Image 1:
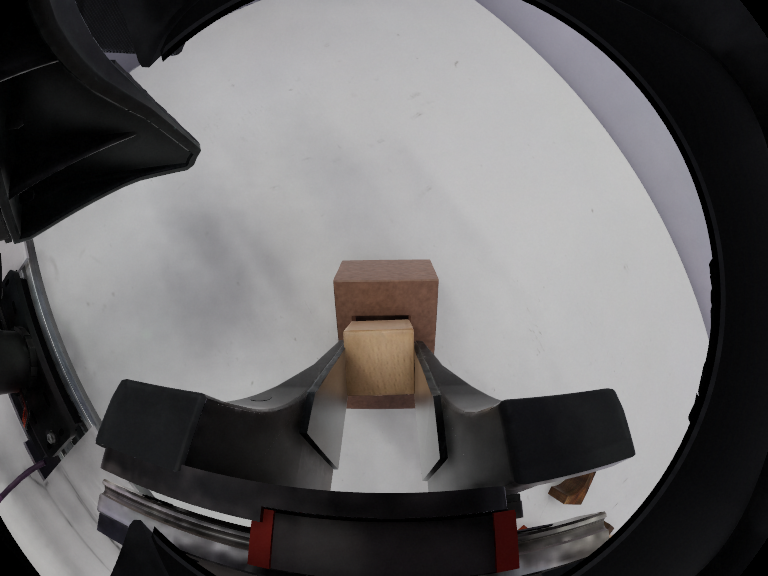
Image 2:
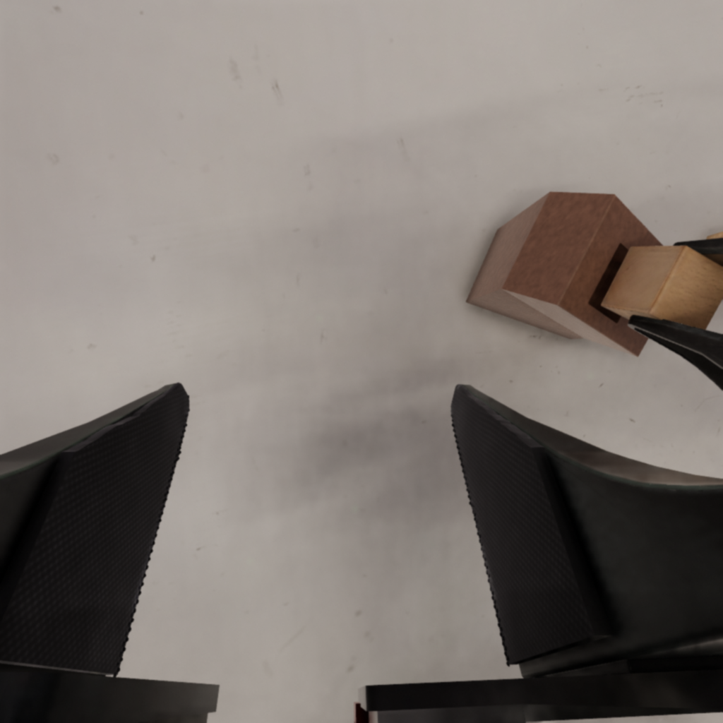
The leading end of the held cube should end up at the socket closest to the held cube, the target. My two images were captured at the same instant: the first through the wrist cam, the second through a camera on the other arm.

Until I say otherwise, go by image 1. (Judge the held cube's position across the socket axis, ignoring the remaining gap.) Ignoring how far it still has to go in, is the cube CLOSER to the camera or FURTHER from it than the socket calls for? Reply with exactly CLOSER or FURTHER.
CLOSER
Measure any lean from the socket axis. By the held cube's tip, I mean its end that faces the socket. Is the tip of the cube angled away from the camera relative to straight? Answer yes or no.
yes
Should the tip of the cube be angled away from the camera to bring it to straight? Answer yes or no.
no
